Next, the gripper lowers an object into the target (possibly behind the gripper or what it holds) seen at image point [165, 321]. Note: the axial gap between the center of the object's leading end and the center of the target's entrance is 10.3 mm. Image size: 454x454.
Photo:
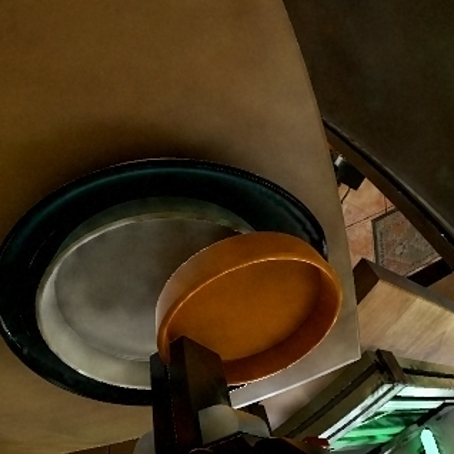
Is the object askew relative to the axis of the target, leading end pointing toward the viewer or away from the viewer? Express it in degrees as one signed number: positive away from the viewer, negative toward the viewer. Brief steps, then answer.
If it were straight, the object would be seen about 50° from end-on
It's seen about 49° from end-on
Its rear end leans 50 - 49 = 1° toward the viewer, so its leading end points away from the viewer
Answer: 1

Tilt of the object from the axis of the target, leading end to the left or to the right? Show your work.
Leading end at (244, 305)
10 mm back along its center line: (253, 327)
If it were straight, that would be at (251, 328)
The difference has a component of 1.8 px to the right
At about 3.23 px/mm, that's 1.8 / 3.23 = 0.6 mm
Its rear end leans asin(0.6 / 10) = 3° that way, so its leading end points to the left
Answer: Left

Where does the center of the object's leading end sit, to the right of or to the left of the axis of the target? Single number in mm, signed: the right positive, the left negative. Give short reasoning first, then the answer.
Leading end at (244, 305), target at (165, 321)
Gap along the axis ≈ 10.3 mm
Pushed straight in, it lands at (236, 283)
Its miss has a component of 78.1 px to the right
Scale that way ≈ 2.82 px/mm
Offset = 78.1 / 2.82 = 27.7 mm
Answer: 27.7

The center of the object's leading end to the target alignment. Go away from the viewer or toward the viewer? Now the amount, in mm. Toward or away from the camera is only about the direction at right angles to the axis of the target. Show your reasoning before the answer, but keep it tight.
Leading end at (244, 305), target at (165, 321)
Gap along the axis ≈ 10.3 mm
Pushed straight in, it lands at (236, 283)
Its miss has a component of 21.5 px toward the viewer
Scale that way ≈ 1.88 px/mm
Offset = 21.5 / 1.88 = 11.4 mm
Answer: 11.4 mm away
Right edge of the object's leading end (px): (324, 281)
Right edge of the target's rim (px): (283, 294)
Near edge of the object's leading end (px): (236, 233)
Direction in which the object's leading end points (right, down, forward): [-0.17, -0.57, 0.80]
